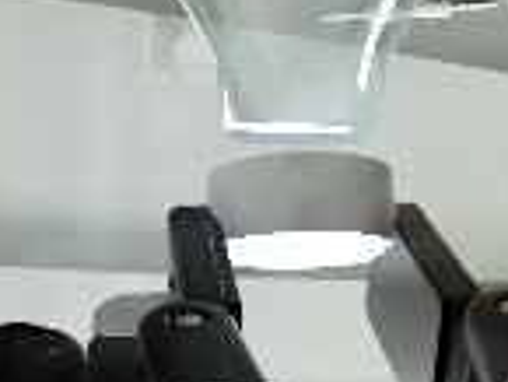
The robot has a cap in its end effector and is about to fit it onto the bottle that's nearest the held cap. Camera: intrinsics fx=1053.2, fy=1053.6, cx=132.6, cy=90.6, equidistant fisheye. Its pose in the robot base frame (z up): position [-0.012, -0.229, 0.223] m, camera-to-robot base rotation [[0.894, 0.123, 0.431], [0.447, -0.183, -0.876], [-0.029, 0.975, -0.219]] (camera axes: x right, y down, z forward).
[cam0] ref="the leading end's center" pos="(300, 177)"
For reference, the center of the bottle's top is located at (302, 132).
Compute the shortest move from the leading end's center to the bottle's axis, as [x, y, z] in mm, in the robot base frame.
[0.1, 0.5, 0.0]
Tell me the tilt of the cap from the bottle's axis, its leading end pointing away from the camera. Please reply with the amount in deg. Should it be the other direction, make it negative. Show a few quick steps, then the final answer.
If it were straight, the cap would be seen about 82° from end-on
It's seen about 75° from end-on
Its back end leans 82 - 75 = 7° nearer to the camera, so its leading end points further from the camera
So: 7
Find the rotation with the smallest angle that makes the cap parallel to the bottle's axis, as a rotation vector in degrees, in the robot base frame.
[6, 2, 0]
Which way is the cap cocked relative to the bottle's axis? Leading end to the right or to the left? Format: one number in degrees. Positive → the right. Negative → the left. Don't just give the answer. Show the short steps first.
Leading end at (300, 177)
10 mm back along its center line: (301, 239)
If it were straight, that would be at (299, 240)
The difference has a component of 2.0 px to the right
At about 6.37 px/mm, that's 2.0 / 6.37 = 0.3 mm
Its back end leans asin(0.3 / 10) = 2° that way, so its leading end points to the left
So: -2
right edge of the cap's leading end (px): (392, 173)
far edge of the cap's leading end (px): (300, 198)
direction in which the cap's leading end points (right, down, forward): [0.02, -0.94, 0.33]
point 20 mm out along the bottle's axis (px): (301, 258)
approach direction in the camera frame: [0.03, -0.98, 0.22]
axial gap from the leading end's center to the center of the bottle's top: 7.1 mm
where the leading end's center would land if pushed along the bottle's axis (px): (300, 132)
